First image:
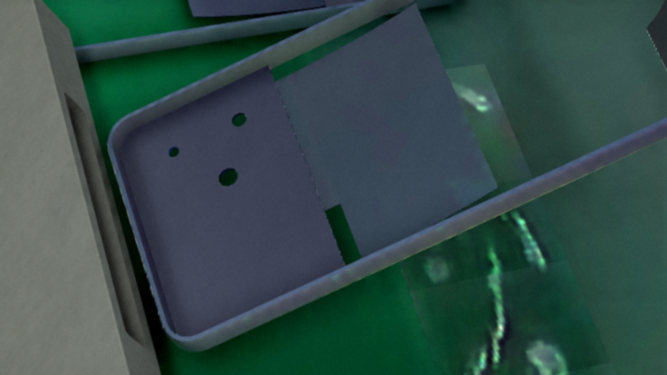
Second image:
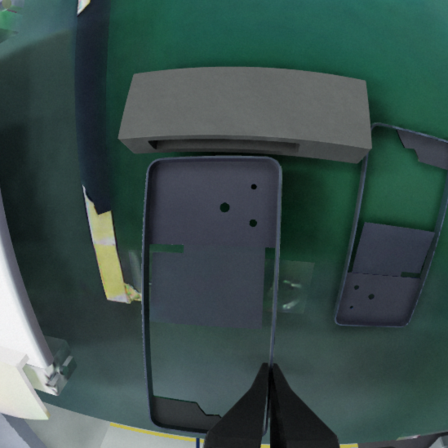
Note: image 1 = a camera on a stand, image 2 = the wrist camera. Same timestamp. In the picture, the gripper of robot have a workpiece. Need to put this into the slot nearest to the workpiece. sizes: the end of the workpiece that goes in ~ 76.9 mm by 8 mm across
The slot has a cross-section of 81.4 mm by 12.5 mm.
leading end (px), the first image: (138, 241)
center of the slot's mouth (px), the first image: (104, 216)
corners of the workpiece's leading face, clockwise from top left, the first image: (102, 136), (113, 149), (175, 351), (164, 340)
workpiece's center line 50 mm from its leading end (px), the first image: (303, 161)
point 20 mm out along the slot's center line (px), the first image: (169, 184)
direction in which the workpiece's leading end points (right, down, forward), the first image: [-0.90, 0.43, 0.12]
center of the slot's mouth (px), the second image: (222, 143)
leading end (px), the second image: (213, 157)
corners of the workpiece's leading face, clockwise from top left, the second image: (154, 157), (275, 156), (275, 160), (158, 161)
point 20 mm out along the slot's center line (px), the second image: (219, 178)
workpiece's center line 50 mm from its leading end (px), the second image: (208, 244)
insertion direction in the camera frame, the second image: [0.07, -1.00, -0.03]
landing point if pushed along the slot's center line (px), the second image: (214, 150)
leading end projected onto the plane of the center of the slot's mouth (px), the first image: (124, 247)
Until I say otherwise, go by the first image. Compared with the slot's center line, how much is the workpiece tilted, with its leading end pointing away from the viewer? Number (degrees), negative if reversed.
-3
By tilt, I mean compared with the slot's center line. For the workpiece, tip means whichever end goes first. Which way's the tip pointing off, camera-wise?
Toward the camera.
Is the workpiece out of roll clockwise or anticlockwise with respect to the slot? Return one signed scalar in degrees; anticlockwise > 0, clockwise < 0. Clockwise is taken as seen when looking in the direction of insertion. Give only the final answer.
1
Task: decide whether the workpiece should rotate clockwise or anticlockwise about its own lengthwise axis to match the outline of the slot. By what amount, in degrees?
clockwise, 1 degree
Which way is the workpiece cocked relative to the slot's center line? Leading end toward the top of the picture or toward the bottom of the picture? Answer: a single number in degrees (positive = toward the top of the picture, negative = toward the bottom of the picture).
0
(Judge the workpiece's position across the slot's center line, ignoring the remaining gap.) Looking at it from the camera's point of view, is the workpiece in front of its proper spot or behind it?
behind
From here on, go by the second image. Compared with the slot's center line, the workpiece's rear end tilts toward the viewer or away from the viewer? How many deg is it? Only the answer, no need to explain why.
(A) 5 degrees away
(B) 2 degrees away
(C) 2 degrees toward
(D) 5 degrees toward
B
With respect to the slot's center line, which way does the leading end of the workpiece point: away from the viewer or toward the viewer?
toward
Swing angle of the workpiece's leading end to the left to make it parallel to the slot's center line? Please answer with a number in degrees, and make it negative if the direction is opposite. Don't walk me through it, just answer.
-2
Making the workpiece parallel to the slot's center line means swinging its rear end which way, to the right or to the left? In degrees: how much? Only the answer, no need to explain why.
left, 2 degrees
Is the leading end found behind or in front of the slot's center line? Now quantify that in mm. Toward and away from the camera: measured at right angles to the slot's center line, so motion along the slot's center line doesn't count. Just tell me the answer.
behind, 10.1 mm
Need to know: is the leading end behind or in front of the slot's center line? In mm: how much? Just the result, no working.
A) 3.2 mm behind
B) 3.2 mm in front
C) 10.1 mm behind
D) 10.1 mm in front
C
